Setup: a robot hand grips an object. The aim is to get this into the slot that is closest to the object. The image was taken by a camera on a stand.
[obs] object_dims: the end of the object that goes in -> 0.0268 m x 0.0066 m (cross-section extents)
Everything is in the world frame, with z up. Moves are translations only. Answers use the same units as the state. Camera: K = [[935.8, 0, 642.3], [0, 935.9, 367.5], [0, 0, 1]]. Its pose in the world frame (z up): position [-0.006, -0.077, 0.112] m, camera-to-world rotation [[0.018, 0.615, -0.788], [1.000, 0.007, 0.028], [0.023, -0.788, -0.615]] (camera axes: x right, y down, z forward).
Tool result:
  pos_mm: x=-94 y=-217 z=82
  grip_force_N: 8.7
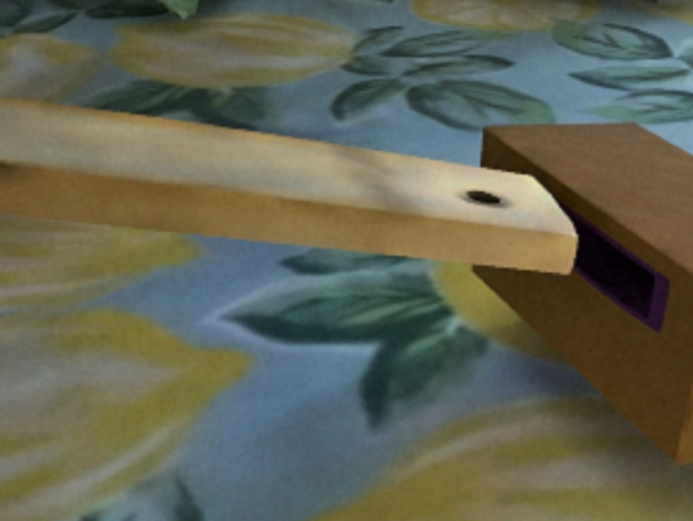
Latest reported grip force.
8.7 N

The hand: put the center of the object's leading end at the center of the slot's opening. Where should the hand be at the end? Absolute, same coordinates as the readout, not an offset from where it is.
x=-90 y=-210 z=78
